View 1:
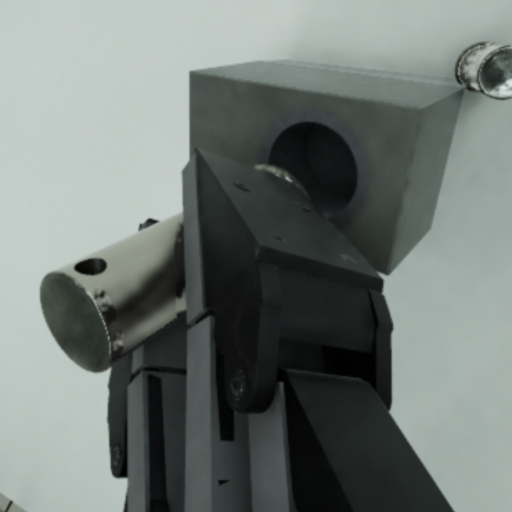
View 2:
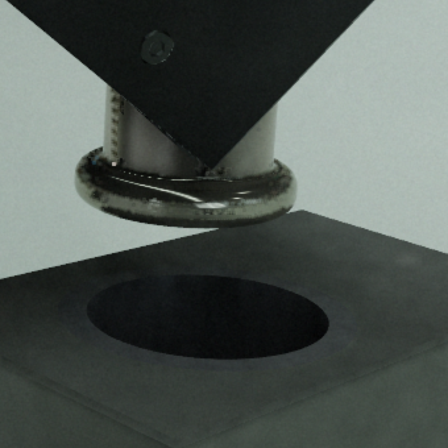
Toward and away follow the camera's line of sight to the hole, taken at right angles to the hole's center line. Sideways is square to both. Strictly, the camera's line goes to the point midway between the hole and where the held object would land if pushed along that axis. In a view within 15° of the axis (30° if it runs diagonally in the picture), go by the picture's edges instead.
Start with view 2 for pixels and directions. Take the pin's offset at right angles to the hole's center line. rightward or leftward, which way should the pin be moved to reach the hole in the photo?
rightward
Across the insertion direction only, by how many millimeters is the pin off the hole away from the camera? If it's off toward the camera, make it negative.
+9.7 mm
